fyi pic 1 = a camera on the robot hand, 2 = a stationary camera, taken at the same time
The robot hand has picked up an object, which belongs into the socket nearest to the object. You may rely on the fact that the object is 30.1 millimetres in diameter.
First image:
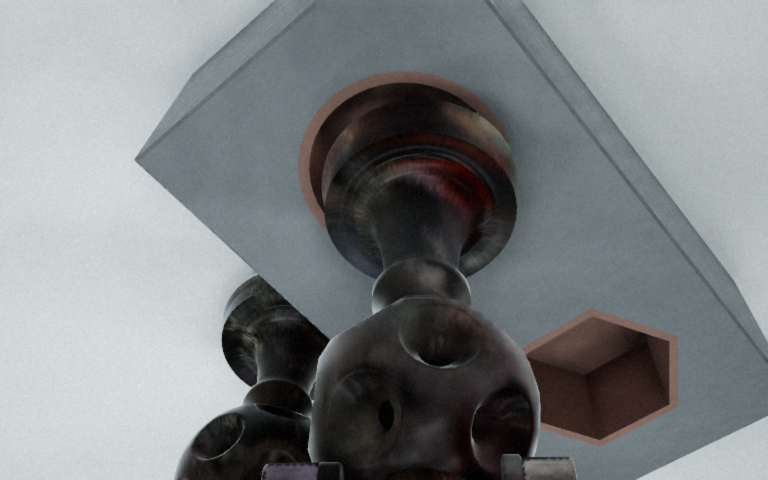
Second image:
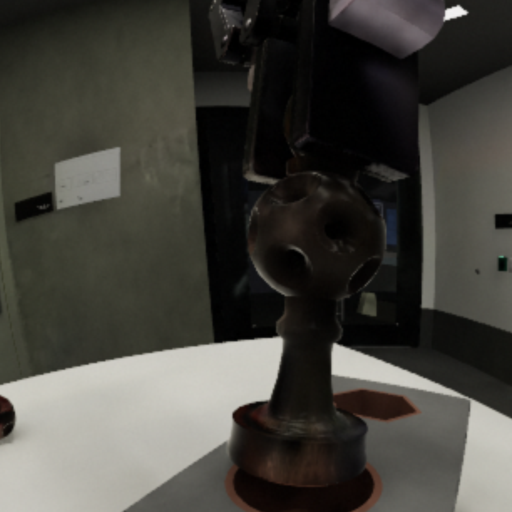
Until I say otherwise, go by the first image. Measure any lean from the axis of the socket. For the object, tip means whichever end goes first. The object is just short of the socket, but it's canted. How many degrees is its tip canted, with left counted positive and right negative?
+2°
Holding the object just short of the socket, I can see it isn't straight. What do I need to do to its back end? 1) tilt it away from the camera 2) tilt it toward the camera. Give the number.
2
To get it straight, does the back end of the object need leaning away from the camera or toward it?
Toward the camera
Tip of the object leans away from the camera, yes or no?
No
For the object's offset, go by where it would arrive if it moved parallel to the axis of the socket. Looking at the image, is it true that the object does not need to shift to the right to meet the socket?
Yes
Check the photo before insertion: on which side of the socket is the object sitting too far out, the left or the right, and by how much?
The right, 2.4 mm
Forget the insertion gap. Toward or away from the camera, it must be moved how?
Away from the camera
